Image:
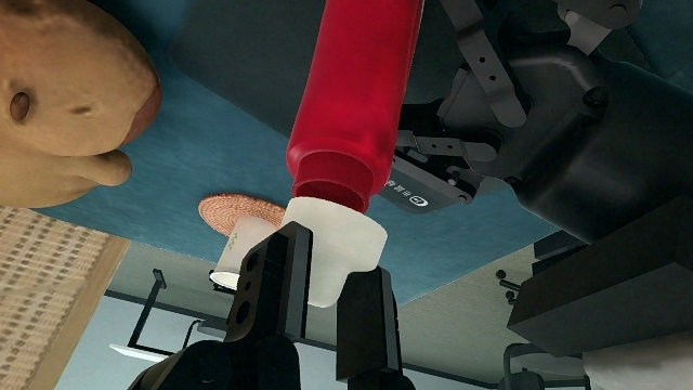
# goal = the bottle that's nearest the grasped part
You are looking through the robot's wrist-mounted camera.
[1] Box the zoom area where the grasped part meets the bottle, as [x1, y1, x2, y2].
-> [260, 150, 450, 340]
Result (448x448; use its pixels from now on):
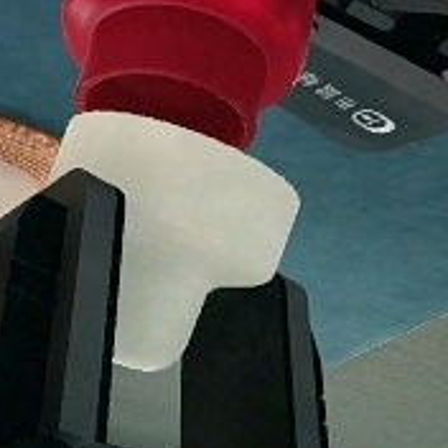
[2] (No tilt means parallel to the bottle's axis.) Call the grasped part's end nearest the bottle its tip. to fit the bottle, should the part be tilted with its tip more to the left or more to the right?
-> left
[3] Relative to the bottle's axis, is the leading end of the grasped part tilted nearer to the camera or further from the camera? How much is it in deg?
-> 11.2° nearer
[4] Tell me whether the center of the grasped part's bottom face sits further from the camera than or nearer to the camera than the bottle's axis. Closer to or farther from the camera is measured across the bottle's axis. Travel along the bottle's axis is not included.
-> Further
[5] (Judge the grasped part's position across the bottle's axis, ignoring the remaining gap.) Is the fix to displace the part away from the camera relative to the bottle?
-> No
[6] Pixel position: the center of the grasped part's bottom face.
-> [184, 164]
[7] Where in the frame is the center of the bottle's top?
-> [164, 120]
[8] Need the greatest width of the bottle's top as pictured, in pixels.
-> 187
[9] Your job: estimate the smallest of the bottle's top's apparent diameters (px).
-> 90
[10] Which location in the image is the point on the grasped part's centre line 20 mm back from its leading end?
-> [140, 283]
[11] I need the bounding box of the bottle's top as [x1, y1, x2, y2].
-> [73, 67, 256, 164]
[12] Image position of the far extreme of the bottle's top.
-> [156, 161]
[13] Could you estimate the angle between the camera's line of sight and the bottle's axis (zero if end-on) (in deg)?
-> 61.3
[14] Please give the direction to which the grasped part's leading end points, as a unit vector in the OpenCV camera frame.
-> [0.33, -0.89, 0.32]
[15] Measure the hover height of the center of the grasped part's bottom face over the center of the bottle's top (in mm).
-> 6.2
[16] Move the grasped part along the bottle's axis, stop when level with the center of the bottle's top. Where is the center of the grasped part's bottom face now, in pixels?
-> [191, 131]
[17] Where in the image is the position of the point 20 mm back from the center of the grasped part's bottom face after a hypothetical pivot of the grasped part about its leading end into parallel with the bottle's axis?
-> [159, 283]
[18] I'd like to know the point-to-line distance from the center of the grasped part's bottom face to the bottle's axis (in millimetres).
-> 5.0
